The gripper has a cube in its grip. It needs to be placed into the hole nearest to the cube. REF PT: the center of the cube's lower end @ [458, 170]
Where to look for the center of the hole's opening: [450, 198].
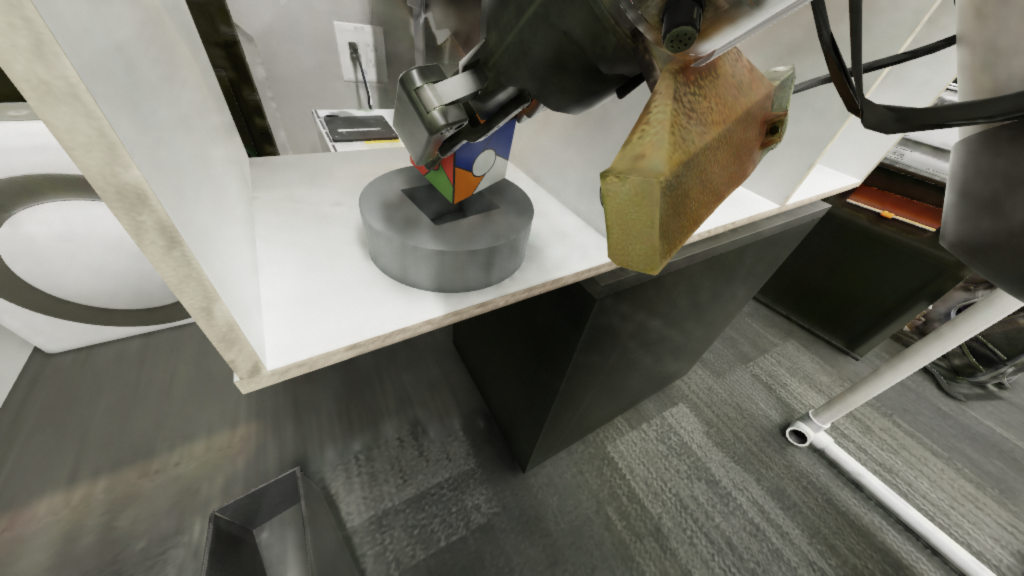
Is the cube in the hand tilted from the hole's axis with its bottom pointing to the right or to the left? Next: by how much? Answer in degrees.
Left, 1 degree
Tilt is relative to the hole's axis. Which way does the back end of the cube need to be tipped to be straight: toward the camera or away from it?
The back end needs to be tipped away from the camera.
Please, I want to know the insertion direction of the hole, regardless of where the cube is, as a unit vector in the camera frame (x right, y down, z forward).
[-0.13, 0.73, 0.67]
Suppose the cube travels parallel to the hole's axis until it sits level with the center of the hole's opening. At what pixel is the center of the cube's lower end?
[458, 183]
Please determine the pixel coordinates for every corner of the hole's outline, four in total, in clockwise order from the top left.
[399, 189], [462, 177], [501, 207], [436, 225]
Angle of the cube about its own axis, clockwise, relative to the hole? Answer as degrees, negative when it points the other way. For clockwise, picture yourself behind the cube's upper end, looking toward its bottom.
-8
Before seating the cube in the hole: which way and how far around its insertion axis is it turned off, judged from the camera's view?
counterclockwise 8°
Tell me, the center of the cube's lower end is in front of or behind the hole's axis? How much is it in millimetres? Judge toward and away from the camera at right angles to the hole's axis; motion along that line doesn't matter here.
Behind, 28.3 mm
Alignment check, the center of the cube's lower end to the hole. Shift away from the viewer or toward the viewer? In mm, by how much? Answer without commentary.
Toward, 28.3 mm
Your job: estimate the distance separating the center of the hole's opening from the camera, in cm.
28.0 cm
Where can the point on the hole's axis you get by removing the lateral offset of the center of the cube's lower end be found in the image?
[450, 185]
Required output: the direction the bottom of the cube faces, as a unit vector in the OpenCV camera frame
[-0.17, 0.49, 0.86]
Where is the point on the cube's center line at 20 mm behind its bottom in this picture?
[459, 150]
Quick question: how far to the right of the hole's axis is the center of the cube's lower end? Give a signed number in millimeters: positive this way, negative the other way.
+6.2
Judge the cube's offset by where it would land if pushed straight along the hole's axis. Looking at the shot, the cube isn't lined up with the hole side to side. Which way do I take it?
Left
